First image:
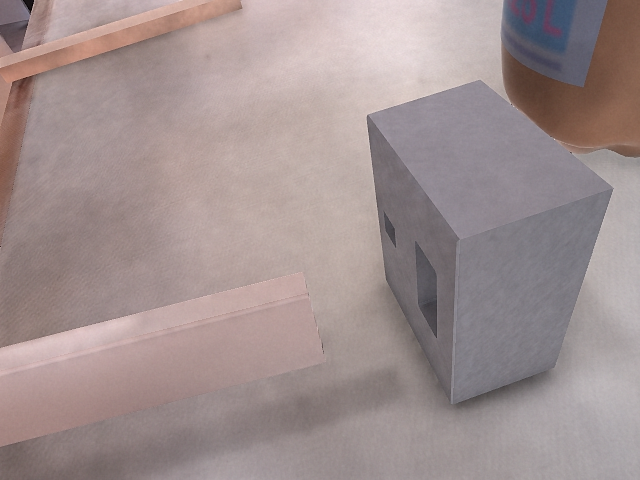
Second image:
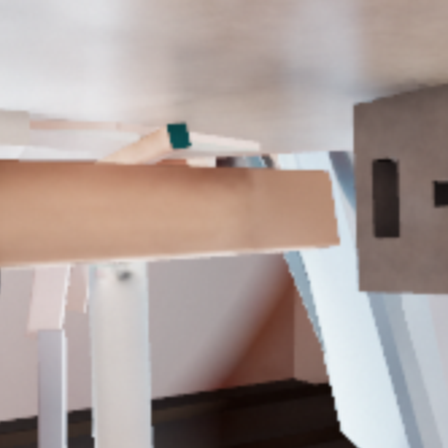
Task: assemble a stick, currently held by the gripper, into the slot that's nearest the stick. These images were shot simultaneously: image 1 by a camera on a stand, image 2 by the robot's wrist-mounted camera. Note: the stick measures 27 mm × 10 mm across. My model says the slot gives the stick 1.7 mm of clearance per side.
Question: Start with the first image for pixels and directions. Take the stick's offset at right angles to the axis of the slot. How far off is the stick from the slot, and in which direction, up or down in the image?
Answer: 3 mm up
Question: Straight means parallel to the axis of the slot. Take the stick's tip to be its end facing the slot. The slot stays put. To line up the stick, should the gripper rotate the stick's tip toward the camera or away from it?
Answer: Rotate the tip 2° away from the camera.
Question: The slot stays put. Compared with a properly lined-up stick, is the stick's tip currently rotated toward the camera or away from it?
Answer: The tip is rotated 2° toward the camera.
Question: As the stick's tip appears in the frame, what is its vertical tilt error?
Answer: Tip tilted down
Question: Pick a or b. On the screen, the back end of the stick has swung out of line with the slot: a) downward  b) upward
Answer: b
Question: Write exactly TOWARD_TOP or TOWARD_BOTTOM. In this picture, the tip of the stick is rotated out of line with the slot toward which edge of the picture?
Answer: TOWARD_BOTTOM
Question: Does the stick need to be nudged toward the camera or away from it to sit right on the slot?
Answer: Away from it
